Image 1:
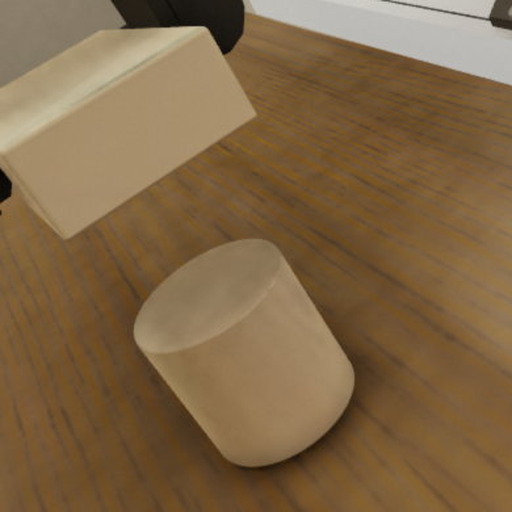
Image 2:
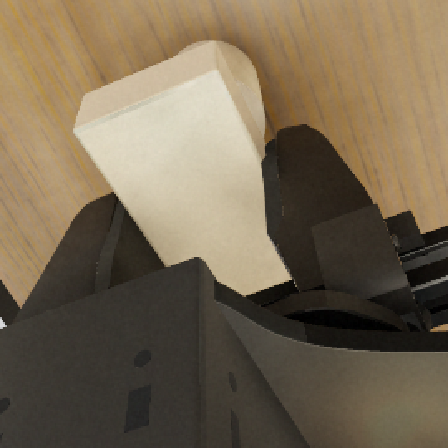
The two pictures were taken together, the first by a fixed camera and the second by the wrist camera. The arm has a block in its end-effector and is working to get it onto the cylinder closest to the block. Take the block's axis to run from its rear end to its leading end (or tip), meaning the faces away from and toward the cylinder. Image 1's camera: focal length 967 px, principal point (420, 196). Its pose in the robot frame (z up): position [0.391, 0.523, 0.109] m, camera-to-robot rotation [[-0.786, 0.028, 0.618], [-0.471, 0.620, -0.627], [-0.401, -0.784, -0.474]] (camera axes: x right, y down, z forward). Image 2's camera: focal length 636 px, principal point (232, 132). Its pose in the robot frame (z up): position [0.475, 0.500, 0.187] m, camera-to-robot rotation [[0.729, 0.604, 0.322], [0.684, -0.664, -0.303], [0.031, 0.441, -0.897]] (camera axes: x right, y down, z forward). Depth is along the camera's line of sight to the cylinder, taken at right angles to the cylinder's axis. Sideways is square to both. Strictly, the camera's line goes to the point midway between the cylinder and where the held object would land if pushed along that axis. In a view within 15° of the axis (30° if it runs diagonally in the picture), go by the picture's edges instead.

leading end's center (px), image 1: (114, 153)
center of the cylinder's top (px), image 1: (206, 291)
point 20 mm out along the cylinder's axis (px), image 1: (145, 202)
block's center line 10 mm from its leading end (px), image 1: (78, 99)
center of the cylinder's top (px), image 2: (213, 125)
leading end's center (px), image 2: (209, 177)
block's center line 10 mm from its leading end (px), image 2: (210, 204)
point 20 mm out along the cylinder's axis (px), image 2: (213, 161)
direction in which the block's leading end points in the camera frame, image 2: [-0.05, -0.52, 0.85]
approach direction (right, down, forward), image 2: [-0.03, -0.44, 0.90]
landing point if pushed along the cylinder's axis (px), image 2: (209, 120)
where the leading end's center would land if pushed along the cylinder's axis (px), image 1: (210, 294)
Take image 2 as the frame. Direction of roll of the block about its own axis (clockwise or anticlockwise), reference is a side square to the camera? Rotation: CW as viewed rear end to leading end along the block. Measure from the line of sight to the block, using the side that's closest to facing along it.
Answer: anticlockwise
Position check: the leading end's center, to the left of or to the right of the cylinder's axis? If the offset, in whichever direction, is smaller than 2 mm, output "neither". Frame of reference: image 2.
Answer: neither
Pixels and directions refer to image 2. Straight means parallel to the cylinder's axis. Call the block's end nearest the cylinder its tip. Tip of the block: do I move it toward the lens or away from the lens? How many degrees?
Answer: Away from the lens, 5.4°
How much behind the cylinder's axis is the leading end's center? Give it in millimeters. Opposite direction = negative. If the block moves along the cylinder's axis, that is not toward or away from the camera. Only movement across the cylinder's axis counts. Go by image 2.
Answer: -1.6
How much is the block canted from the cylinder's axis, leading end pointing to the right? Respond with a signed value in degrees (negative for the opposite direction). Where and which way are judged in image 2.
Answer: -1.0
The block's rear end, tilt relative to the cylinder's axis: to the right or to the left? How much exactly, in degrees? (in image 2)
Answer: right, 1.0°
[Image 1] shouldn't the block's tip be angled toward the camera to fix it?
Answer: no
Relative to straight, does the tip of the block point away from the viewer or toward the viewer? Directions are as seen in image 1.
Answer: toward
